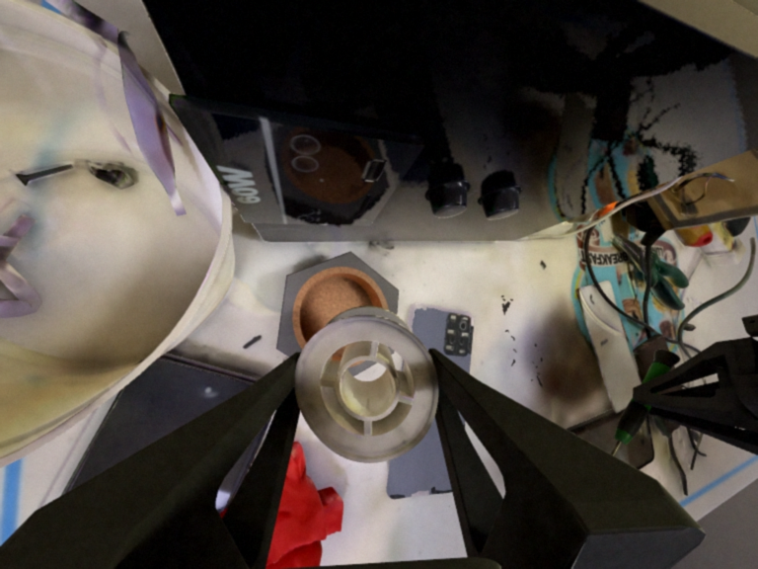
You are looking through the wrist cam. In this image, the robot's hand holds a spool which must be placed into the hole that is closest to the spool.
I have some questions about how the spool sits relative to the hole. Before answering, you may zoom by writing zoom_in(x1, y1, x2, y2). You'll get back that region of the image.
zoom_in(230, 210, 490, 470)
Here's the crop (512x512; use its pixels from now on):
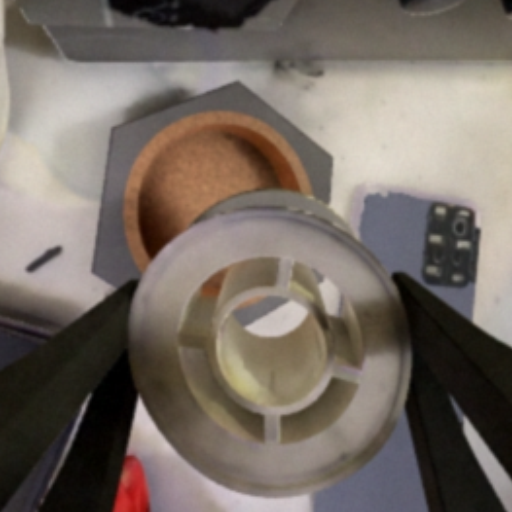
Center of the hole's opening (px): (224, 209)
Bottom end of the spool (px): (271, 298)
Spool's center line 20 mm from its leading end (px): (270, 326)
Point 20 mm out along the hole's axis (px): (239, 211)
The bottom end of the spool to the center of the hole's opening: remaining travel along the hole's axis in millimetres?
Unclear from nearly end-on: roughly 33 to 51 mm. A look from the side would help.
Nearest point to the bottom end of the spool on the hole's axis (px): (257, 213)
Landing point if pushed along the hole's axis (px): (235, 275)
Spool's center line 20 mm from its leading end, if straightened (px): (298, 316)
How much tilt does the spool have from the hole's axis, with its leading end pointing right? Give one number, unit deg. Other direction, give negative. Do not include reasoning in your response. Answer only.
+19
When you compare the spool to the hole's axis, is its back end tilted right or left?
Left
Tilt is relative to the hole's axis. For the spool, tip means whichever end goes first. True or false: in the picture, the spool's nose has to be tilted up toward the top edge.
False
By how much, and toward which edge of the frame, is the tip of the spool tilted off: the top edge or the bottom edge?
5° toward the top edge
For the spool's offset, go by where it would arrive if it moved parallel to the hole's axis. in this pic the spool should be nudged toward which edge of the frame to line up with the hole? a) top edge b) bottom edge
a
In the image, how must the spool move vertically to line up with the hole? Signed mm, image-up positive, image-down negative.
+22.4 mm
